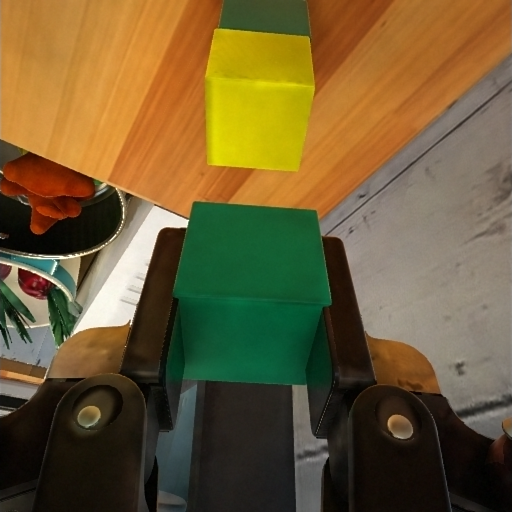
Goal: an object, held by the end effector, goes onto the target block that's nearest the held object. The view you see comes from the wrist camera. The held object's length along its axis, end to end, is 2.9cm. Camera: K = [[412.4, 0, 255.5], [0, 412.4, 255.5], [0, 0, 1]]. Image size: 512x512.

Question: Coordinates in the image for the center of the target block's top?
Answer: (256, 130)

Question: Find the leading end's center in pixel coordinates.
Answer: (251, 250)

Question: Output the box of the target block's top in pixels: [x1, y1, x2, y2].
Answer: [204, 77, 316, 172]

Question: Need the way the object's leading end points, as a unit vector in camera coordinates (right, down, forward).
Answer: [0.02, -0.68, 0.73]

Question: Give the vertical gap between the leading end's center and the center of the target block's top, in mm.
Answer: 36.2 mm

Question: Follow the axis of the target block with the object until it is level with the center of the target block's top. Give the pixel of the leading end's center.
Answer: (255, 159)

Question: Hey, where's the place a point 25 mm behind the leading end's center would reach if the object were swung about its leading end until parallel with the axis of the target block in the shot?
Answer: (247, 339)

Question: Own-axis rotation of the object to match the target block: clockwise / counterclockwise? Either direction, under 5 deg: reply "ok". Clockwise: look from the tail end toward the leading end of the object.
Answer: ok

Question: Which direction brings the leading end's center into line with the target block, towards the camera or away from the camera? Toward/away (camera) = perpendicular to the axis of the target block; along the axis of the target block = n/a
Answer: towards

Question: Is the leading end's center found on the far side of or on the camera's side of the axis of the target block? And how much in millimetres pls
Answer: far side, 10.5 mm

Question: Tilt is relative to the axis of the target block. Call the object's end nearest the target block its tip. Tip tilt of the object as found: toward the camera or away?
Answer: As found, the tip is tilted 9° away from the camera.

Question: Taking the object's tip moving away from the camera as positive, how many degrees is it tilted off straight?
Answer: 9°

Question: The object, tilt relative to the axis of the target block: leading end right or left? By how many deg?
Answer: 0 deg

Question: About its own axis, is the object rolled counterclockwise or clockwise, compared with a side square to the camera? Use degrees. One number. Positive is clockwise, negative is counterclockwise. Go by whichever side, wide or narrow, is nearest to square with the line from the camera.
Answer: +2

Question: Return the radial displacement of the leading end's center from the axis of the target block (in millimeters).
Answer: 10.5 mm
